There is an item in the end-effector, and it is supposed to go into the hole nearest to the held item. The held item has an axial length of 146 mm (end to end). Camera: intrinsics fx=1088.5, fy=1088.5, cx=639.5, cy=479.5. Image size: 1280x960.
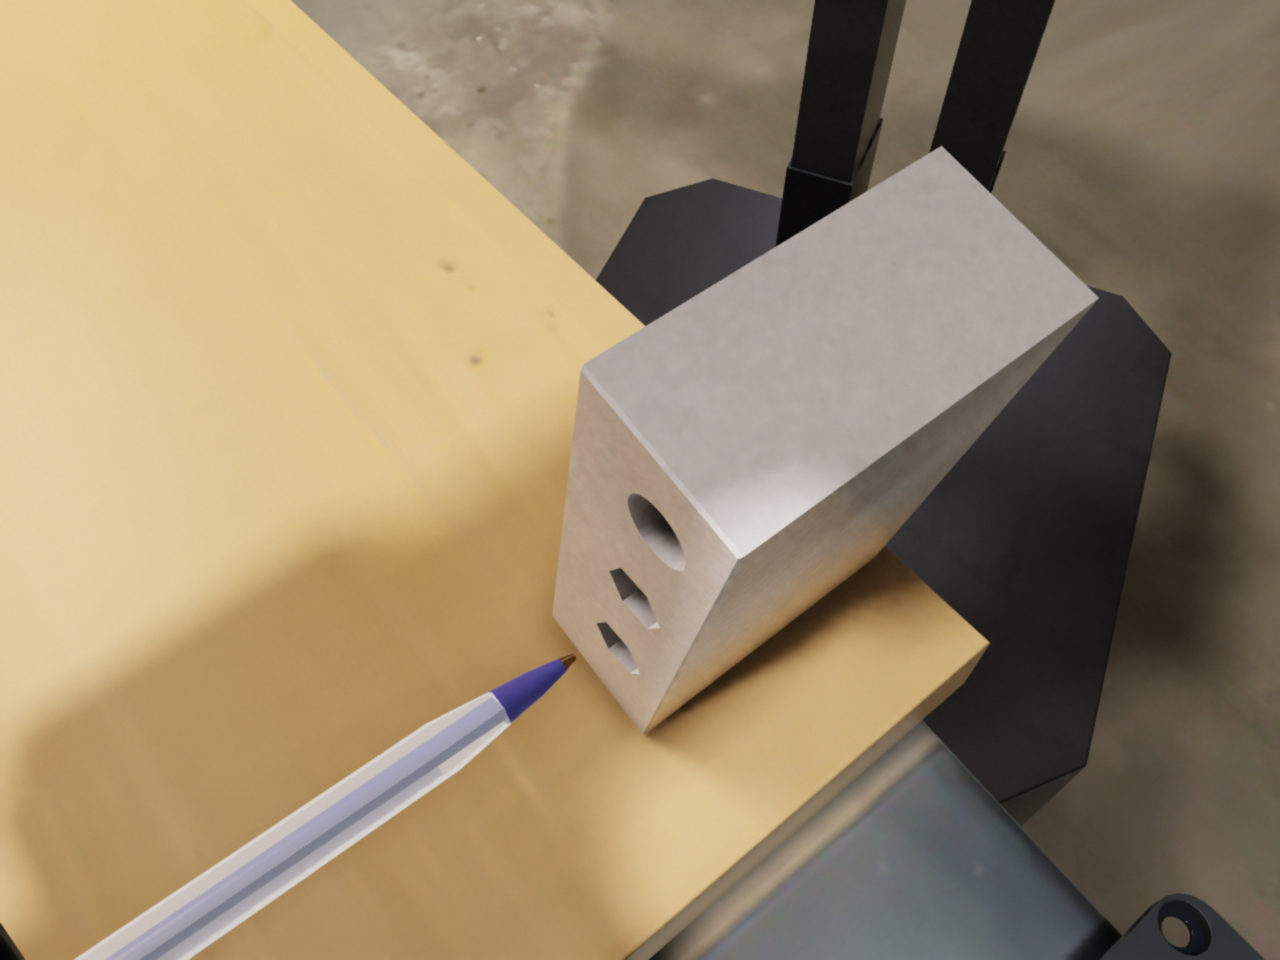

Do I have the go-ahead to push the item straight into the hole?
Not yet. Swing the item's rear end 4.4° farther from the camera, pivoting on its leading end. Move the item 0.17 cm up in the image and 0.45 cm closer to the camera. Then guide it straight in.
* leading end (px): [575, 655]
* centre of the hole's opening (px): [634, 599]
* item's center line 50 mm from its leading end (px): [249, 878]
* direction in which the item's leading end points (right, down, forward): [0.78, -0.48, 0.40]

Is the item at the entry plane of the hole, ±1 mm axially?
no
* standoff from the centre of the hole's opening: 1.06 cm
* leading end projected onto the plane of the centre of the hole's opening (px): [634, 613]
